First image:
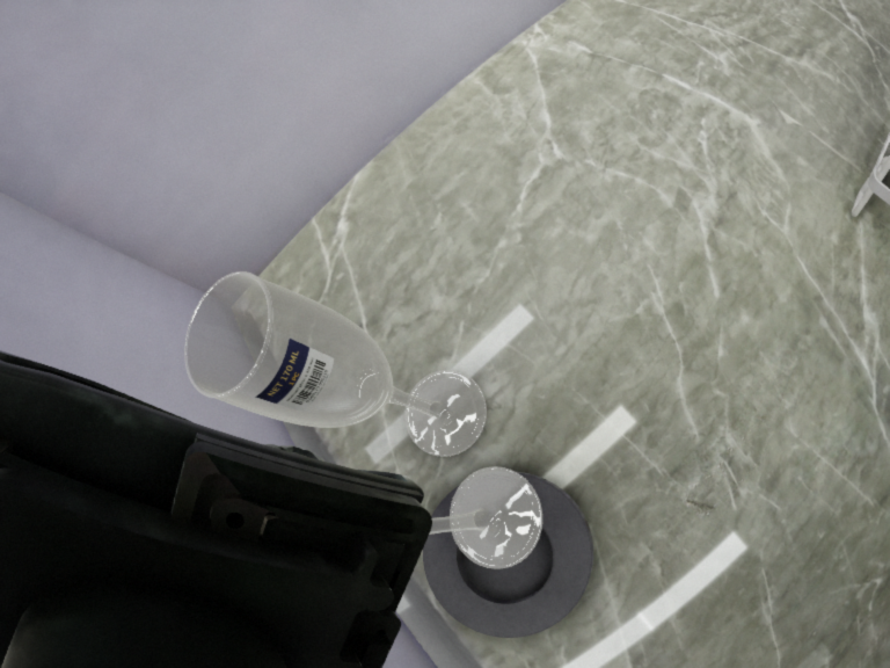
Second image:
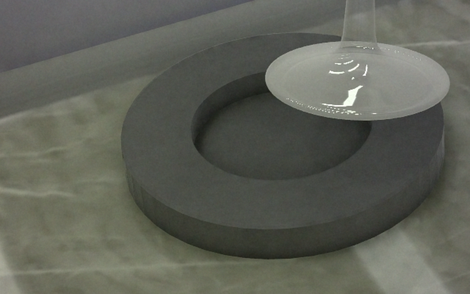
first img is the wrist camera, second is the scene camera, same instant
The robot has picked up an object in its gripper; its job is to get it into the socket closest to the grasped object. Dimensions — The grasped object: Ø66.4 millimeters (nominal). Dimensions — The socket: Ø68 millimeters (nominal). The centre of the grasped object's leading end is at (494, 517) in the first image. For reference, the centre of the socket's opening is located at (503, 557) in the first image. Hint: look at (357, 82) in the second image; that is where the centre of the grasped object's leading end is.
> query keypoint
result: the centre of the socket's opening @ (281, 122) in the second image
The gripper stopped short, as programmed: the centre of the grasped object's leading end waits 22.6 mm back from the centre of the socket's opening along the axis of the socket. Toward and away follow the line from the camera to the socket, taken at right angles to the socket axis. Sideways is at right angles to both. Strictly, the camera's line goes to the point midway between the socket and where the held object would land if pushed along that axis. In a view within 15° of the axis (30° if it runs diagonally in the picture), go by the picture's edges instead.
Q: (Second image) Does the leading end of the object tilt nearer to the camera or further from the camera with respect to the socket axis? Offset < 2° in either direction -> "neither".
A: Nearer
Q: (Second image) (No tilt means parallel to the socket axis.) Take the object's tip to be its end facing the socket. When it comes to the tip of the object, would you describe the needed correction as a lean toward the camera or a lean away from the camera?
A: Away
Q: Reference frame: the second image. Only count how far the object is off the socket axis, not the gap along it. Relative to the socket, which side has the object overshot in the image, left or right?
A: Right
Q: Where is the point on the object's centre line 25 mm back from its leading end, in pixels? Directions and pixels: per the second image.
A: (360, 18)
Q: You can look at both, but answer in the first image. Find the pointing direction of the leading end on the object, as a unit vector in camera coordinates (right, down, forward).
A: [0.56, 0.27, 0.78]
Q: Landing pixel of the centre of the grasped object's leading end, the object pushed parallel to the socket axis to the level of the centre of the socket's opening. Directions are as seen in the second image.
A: (359, 132)
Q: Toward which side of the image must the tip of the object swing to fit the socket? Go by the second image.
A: Right
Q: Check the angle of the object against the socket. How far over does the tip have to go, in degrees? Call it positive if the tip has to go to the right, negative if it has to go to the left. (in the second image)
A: +6°
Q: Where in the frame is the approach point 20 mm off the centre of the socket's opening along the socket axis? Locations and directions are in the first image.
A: (495, 562)
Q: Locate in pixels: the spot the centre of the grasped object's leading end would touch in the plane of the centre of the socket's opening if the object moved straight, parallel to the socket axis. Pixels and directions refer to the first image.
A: (503, 514)
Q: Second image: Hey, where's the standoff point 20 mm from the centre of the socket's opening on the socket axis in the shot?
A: (277, 79)
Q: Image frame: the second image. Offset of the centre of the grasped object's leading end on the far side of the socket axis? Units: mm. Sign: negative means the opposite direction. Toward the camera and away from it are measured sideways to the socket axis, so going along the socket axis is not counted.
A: -9
